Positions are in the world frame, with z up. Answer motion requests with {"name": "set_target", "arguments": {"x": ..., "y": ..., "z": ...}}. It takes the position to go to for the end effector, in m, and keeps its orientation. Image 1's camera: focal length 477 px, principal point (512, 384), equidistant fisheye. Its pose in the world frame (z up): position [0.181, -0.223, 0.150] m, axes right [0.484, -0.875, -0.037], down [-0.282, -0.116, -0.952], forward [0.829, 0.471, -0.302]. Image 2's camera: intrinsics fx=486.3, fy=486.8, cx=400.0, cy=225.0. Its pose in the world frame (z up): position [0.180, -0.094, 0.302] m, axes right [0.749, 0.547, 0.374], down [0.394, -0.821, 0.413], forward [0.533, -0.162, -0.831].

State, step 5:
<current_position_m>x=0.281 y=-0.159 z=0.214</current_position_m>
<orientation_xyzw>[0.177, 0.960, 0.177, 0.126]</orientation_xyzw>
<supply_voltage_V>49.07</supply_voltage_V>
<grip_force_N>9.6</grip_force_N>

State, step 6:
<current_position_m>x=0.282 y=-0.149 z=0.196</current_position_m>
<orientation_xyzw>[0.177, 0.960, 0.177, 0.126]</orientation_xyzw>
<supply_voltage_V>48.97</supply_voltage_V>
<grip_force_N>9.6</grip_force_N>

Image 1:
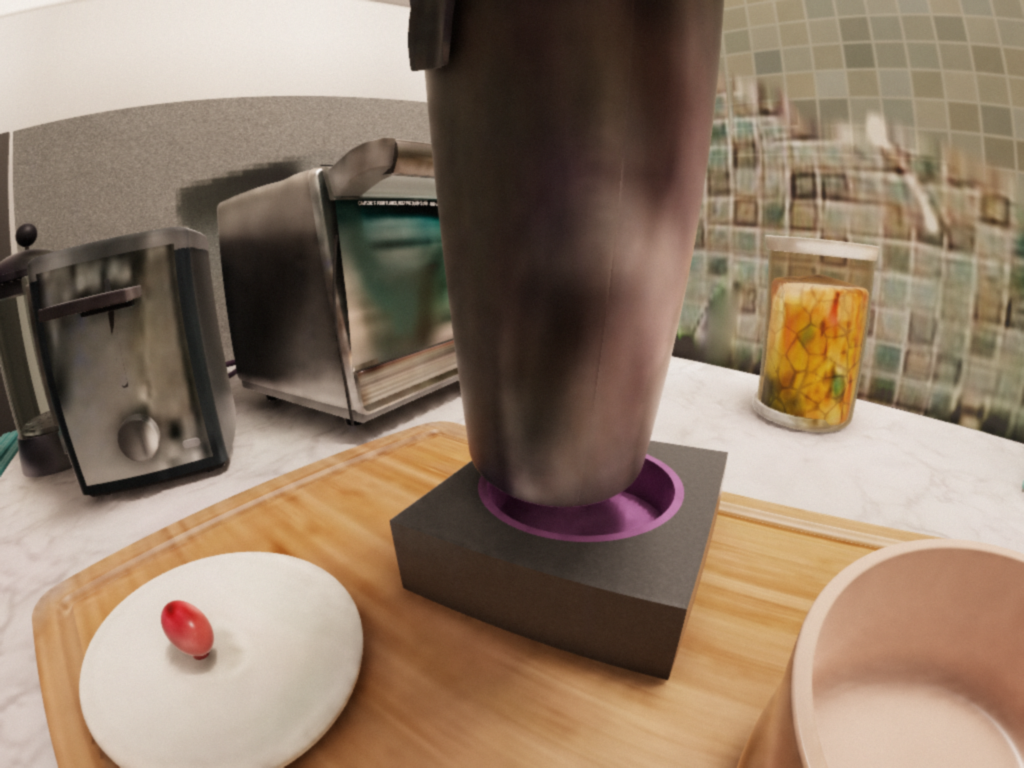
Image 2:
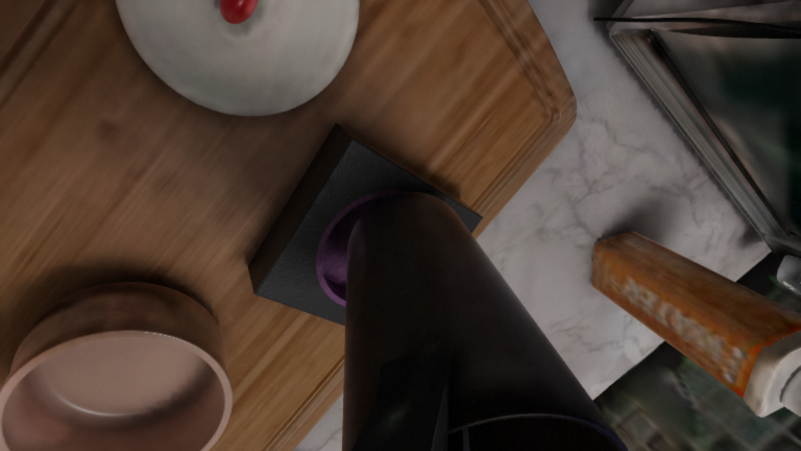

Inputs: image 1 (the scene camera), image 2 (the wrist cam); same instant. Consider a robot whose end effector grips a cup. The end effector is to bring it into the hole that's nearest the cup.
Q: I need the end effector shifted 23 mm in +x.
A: {"name": "set_target", "arguments": {"x": 0.305, "y": -0.149, "z": 0.196}}
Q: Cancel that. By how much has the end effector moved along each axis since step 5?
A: x=0.001 y=0.010 z=-0.018
